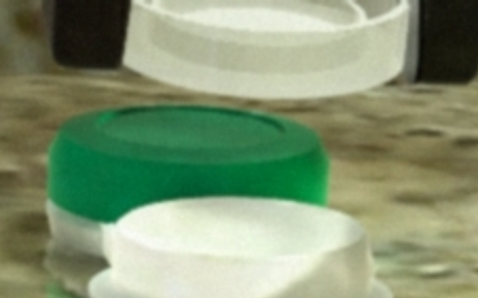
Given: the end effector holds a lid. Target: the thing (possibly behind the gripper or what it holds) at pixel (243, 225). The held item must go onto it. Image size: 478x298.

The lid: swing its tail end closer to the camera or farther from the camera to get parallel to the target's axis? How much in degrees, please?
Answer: 6° farther
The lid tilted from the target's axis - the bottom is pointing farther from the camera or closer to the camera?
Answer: Farther
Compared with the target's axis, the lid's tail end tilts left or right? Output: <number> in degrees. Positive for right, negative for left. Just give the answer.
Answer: +1
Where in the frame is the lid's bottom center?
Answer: (256, 49)
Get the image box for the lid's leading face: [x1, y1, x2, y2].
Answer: [107, 3, 405, 99]
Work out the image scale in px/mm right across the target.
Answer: 9.5
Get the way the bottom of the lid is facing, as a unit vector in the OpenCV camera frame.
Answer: [-0.09, 0.90, 0.44]
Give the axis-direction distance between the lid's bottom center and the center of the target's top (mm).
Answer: 19.3
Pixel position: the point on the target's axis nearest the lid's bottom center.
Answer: (250, 45)
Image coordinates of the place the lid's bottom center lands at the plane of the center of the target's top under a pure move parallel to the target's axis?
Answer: (249, 229)
